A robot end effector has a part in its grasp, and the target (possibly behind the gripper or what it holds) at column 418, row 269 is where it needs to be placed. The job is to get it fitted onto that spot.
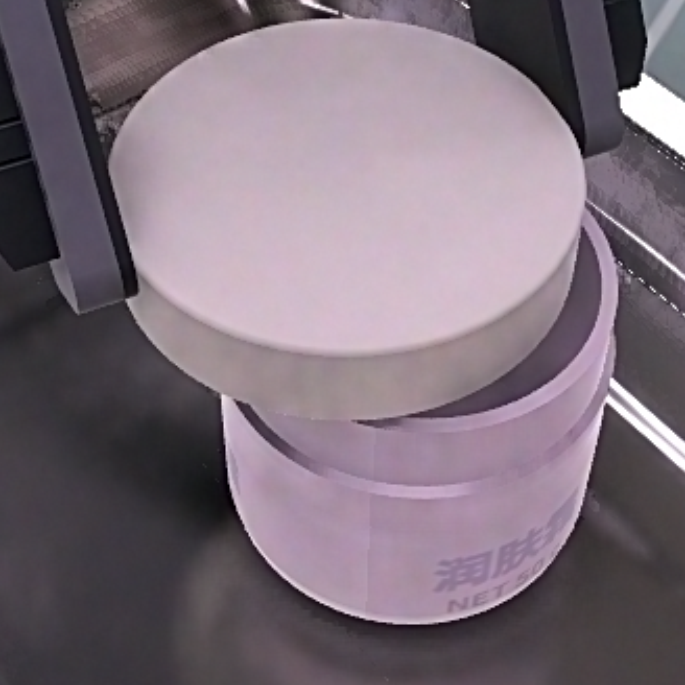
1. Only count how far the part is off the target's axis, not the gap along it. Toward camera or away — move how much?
3.6 mm toward the camera.

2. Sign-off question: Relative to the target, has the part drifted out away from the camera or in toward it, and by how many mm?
Out away from the camera, 3.6 mm

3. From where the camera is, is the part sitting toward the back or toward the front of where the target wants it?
back

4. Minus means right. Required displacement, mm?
-8.7 mm

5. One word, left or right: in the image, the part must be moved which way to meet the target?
right

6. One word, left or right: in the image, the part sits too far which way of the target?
left
